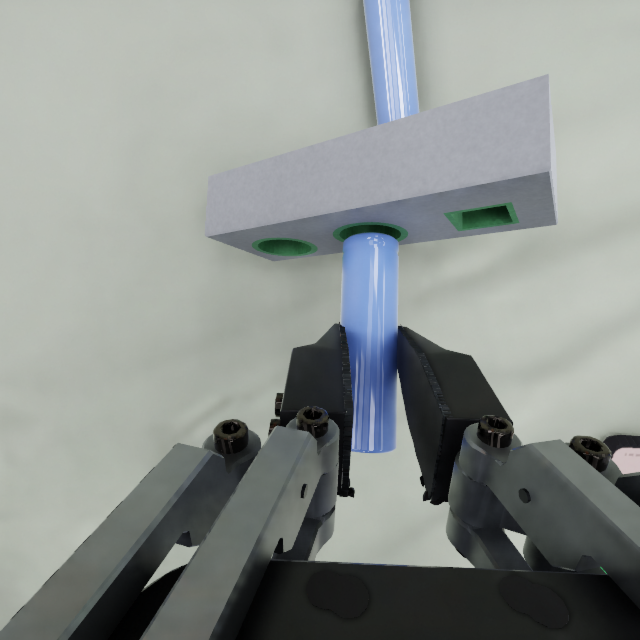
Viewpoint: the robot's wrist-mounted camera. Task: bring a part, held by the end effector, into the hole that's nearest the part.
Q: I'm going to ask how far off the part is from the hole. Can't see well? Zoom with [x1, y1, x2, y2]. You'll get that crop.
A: [250, 130, 550, 430]
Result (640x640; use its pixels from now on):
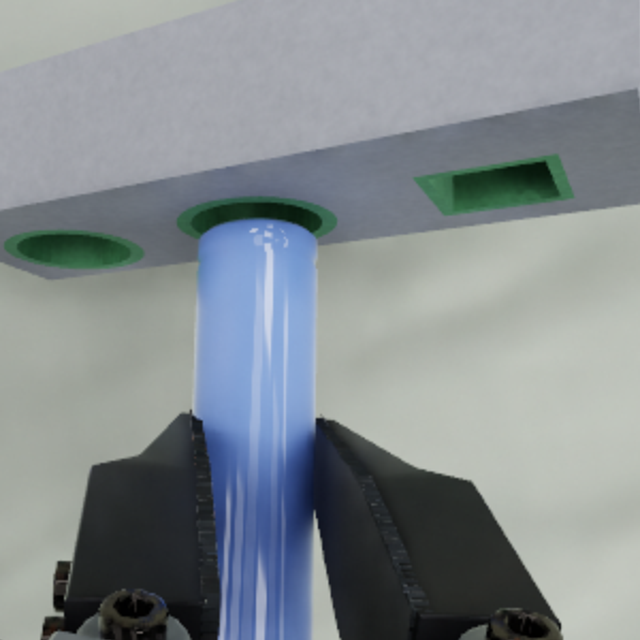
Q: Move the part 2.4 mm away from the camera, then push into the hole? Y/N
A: No. Swing the part's rear end 3 deg away from the camera, pivoting on its leading end. Then make that move, and guide it straight in.
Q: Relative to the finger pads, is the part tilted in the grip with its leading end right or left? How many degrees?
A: 0 deg
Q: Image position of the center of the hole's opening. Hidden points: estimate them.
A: (256, 224)
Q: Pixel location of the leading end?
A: (257, 237)
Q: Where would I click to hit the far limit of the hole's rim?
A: (255, 243)
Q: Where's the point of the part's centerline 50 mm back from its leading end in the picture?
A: (250, 571)
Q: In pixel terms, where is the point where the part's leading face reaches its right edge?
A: (317, 237)
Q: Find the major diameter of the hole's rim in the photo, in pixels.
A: 131 px
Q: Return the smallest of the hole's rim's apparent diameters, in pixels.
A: 41 px
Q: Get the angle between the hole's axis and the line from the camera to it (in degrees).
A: 72 deg
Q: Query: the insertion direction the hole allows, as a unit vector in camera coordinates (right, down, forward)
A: [0.04, -0.99, 0.11]
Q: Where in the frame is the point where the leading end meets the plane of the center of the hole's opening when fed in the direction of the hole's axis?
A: (257, 219)
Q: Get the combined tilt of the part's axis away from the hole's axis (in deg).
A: 3 deg
